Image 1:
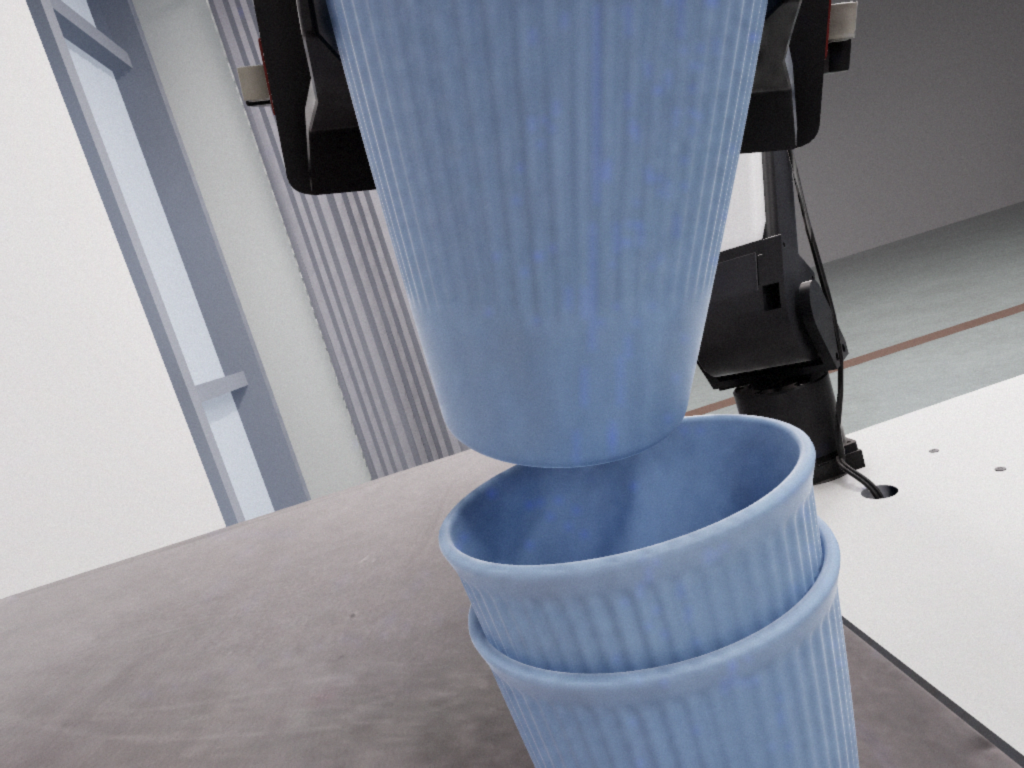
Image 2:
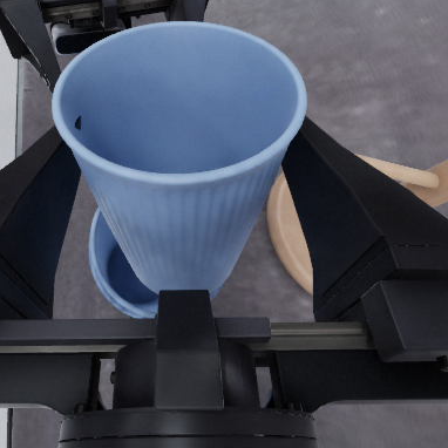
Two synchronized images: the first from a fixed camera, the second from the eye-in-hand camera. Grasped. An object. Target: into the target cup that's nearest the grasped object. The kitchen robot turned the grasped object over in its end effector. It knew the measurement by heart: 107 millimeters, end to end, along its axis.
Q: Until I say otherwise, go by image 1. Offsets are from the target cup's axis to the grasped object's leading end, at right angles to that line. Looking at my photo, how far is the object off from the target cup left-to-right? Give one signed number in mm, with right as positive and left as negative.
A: -7 mm

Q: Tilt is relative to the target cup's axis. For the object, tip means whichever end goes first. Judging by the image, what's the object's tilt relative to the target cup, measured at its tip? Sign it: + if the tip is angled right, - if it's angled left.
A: -13°

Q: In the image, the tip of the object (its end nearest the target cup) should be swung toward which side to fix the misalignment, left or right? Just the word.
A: right

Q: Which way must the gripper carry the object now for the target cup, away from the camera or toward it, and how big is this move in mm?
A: Toward the camera, 8 mm.

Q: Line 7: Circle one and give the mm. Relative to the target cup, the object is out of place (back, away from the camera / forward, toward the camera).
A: Back, away from the camera, 8 mm

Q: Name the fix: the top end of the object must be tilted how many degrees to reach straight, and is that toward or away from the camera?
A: 17 degrees away from the camera

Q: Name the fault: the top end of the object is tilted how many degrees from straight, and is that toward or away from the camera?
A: 17 degrees toward the camera
